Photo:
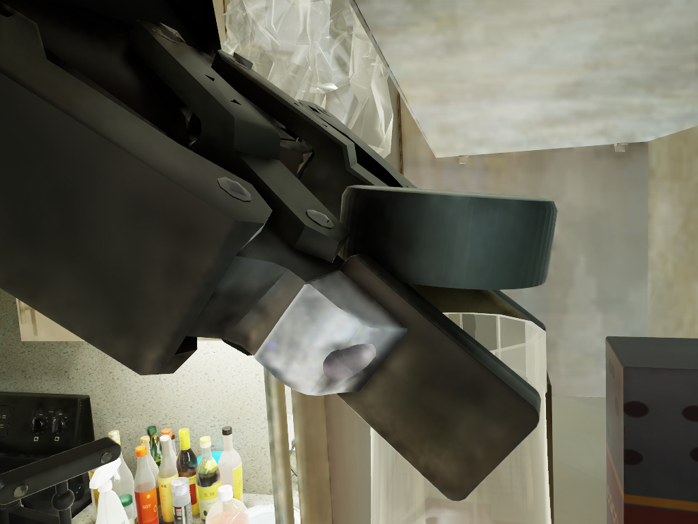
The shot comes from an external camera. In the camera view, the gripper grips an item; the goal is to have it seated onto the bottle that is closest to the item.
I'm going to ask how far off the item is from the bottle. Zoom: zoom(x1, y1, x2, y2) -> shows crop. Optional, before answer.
zoom(290, 124, 690, 524)
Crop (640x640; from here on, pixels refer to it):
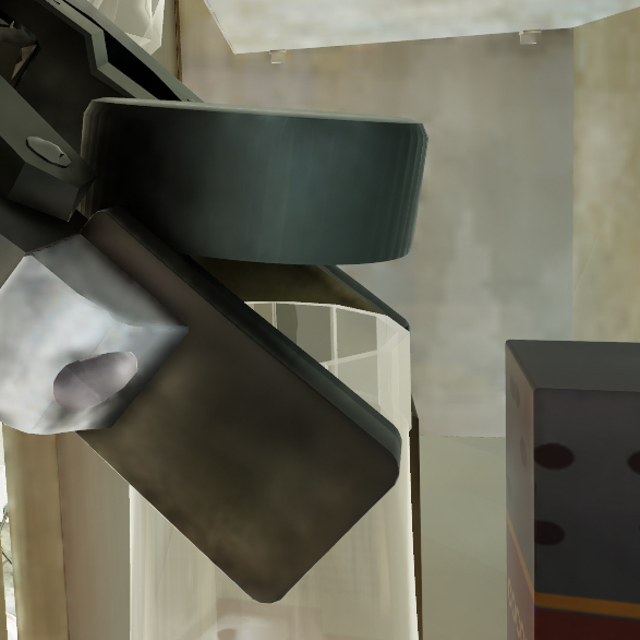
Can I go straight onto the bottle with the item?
No. Swing the item's tail end 8° left and 2° away from the camera, pivoting on its lower end. Move the item 2.4 mm right. Then push it straight on.
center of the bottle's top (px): (260, 329)
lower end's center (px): (238, 230)
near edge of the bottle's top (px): (263, 368)
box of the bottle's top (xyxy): [125, 300, 407, 368]
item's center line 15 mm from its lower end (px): (249, 110)
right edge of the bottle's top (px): (405, 327)
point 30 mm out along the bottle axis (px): (252, 92)
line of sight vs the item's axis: 81°
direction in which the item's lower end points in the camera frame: [-0.07, 0.98, 0.17]
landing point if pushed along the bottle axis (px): (241, 329)
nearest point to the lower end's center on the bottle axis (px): (257, 229)
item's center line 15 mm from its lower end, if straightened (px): (233, 110)
